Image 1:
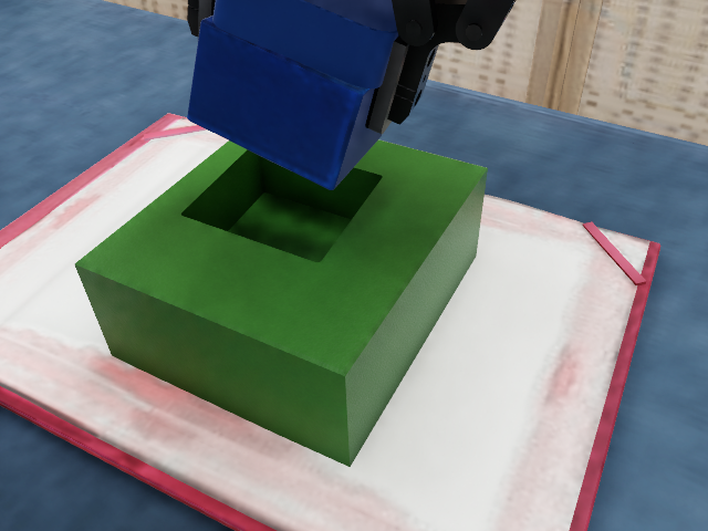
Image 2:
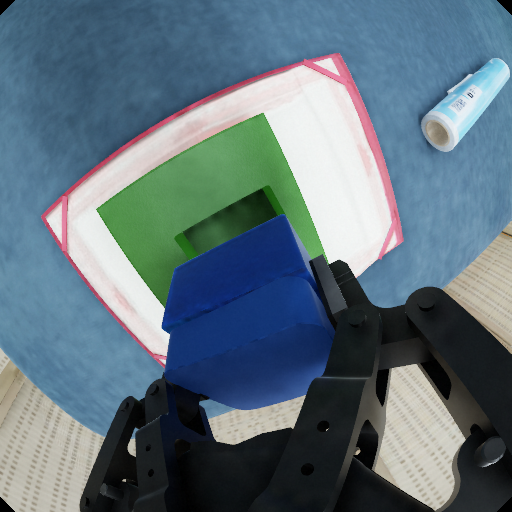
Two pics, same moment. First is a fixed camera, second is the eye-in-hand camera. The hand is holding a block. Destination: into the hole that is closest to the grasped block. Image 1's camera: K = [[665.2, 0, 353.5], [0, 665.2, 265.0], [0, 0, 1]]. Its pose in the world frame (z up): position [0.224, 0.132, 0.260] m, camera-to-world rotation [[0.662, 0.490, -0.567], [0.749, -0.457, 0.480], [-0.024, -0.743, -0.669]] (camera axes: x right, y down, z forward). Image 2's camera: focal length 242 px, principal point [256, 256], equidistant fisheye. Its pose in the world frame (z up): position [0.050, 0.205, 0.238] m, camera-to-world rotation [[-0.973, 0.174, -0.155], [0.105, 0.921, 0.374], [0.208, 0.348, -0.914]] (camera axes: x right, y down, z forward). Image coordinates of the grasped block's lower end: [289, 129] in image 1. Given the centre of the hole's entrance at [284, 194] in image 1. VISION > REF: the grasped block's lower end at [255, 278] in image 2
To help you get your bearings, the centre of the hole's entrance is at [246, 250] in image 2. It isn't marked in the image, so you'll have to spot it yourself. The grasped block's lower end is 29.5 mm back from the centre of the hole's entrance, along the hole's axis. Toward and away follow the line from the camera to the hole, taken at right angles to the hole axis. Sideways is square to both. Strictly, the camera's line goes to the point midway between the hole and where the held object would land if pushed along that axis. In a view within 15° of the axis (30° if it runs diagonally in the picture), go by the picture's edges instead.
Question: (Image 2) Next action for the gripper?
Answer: Tilt the block's back end 12.5° right and 12.9° towards the camera, pivoting on its leading end. Turn it 3.5° clockwise, as seen from its back end. Shift the block 2.6 mm right and 4.8 mm towards the camera. Then push it straight in.
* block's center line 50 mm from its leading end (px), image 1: [321, 3]
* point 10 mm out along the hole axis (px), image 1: [282, 174]
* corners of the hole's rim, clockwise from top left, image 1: [172, 212], [258, 140], [391, 178], [318, 263]
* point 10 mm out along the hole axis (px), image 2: [249, 256]
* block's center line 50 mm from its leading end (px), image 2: [266, 362]
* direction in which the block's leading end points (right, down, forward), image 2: [-0.09, -0.61, 0.79]
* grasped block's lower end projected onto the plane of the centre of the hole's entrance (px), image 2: [246, 258]
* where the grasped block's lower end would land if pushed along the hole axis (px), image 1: [296, 190]
